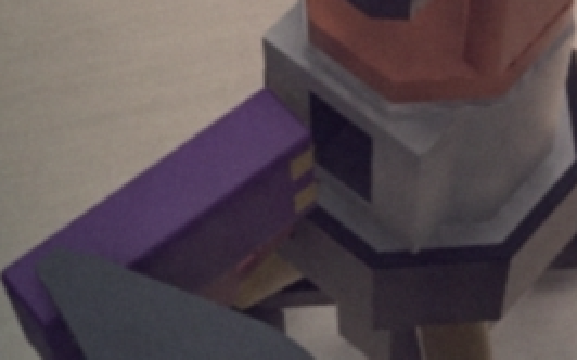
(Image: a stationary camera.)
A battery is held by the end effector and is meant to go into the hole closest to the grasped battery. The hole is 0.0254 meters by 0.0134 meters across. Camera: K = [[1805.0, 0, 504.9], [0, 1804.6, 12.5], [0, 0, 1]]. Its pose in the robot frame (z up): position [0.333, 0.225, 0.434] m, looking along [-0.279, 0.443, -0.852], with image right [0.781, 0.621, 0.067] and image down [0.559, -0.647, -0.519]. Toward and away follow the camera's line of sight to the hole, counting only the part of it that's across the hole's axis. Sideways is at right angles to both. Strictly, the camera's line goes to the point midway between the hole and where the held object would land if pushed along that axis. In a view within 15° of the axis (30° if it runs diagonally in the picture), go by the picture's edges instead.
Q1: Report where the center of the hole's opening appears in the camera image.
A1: [340, 149]
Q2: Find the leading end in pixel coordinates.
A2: [294, 145]
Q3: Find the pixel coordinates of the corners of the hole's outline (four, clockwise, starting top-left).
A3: [306, 87], [373, 137], [372, 208], [311, 161]
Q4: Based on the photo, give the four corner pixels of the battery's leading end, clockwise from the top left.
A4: [266, 81], [315, 132], [321, 205], [275, 156]
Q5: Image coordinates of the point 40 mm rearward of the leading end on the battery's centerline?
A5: [83, 297]
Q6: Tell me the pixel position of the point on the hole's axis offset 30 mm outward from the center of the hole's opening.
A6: [210, 283]
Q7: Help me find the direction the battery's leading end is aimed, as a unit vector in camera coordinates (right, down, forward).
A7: [0.74, -0.54, 0.40]
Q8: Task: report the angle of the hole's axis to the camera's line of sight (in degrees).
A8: 70°
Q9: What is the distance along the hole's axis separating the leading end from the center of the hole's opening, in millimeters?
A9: 5 mm
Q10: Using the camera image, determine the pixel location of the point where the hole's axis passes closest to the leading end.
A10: [321, 169]
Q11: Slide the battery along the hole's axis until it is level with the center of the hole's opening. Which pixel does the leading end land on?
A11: [314, 125]
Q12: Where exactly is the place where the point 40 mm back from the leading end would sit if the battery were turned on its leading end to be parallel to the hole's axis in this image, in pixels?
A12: [113, 328]
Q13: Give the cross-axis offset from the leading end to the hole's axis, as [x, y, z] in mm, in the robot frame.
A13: [5.6, 0.0, -1.5]
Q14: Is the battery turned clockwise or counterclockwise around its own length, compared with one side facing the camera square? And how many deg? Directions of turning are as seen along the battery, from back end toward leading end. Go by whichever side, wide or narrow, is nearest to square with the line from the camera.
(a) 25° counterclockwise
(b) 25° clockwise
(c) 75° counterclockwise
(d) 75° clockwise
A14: a
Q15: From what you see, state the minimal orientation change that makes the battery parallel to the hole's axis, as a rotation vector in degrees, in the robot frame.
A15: [1, 0, 10]
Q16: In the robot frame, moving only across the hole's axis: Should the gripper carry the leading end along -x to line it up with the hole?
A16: No
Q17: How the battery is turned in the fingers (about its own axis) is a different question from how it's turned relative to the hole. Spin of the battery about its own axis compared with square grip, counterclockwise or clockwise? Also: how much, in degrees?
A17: Counterclockwise, 1°
